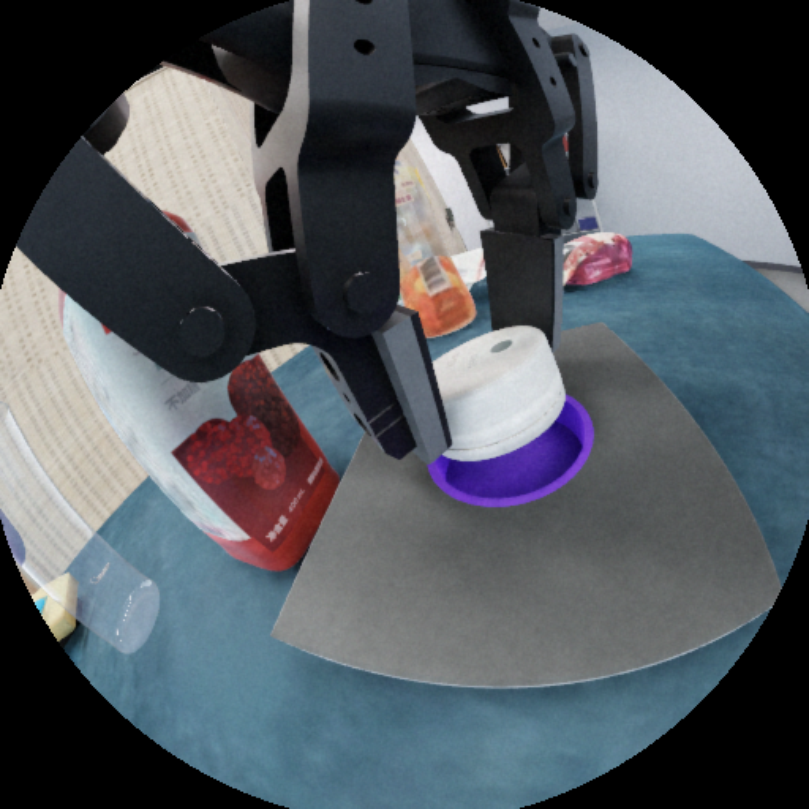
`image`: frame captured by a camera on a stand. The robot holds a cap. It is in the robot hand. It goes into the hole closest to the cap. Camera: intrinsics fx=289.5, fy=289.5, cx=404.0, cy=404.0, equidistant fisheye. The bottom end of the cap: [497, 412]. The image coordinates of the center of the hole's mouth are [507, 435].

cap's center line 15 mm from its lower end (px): [476, 366]
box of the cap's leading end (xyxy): [434, 375, 565, 461]
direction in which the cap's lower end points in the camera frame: [0.49, 0.81, 0.32]
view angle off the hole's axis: 49.8°
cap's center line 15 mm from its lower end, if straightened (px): [484, 366]
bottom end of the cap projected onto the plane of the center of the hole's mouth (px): [500, 422]
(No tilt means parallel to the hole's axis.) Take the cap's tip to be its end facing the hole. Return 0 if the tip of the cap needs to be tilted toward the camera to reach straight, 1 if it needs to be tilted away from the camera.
1
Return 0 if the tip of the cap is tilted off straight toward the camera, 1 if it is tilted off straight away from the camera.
0
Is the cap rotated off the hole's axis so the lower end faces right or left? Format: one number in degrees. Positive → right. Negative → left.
7.7
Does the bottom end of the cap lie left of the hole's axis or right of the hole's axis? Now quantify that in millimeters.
left, 1.2 mm
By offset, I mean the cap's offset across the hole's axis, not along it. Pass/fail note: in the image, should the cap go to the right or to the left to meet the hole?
To the right
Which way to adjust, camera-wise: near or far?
Near.
